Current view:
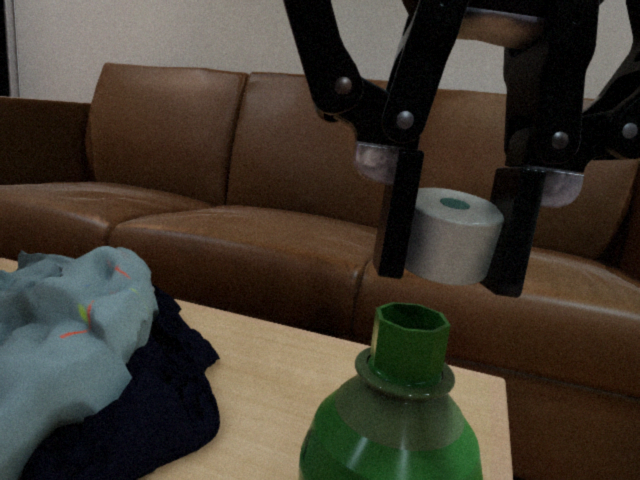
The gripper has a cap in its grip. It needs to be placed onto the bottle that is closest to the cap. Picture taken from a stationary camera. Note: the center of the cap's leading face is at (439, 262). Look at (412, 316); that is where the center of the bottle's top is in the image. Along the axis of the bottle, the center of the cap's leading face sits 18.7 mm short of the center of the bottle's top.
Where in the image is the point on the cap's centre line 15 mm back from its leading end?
(450, 220)
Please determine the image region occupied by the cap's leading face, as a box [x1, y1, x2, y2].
[393, 242, 486, 287]
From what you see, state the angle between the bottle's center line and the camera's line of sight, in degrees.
68
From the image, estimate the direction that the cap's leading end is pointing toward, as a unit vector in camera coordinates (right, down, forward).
[-0.12, 0.90, 0.43]
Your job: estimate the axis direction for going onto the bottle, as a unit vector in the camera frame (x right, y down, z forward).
[-0.09, 0.96, 0.25]
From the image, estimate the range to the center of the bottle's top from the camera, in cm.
16.1 cm
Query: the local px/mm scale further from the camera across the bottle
1.1
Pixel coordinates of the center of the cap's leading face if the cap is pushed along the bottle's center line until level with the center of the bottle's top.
(430, 316)
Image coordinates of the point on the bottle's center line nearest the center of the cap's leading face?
(420, 262)
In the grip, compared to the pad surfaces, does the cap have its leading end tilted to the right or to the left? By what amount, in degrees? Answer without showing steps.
0 degrees
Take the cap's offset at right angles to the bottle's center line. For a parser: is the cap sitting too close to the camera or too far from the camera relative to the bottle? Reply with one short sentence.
It is too far from the camera.
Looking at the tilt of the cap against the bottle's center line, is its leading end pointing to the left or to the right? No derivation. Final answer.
Left
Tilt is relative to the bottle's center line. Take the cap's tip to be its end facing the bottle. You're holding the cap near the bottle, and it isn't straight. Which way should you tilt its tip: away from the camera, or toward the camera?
toward
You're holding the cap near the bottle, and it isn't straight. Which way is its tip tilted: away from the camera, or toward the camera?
away
